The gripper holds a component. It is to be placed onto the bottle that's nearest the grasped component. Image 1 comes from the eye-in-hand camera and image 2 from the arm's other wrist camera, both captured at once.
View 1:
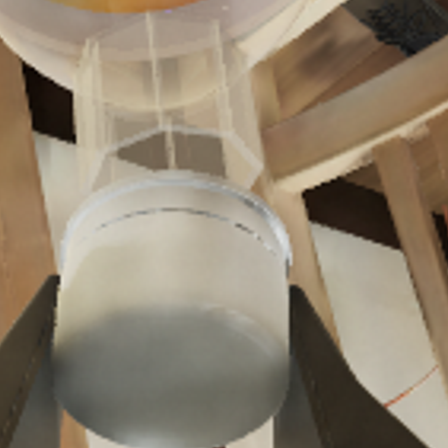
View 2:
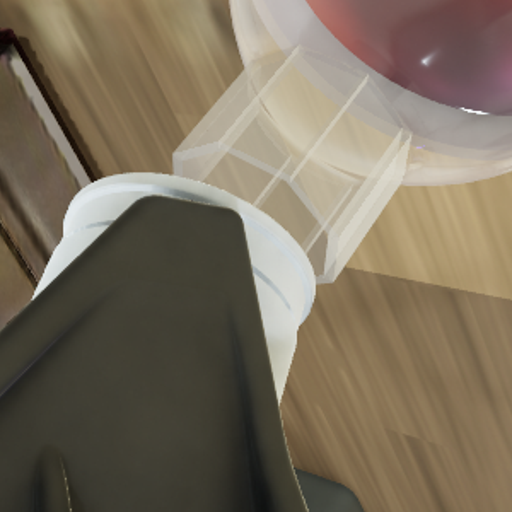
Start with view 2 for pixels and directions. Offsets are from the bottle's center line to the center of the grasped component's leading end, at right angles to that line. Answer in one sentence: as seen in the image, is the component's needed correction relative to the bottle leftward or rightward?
Its needed correction is rightward.
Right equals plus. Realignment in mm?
3 mm
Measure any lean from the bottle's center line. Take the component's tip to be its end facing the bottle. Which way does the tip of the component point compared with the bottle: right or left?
Left
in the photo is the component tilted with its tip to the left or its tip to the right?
left
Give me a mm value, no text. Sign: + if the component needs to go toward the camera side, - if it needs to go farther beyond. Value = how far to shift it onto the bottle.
-1
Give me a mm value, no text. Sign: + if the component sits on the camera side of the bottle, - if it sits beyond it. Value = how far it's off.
1
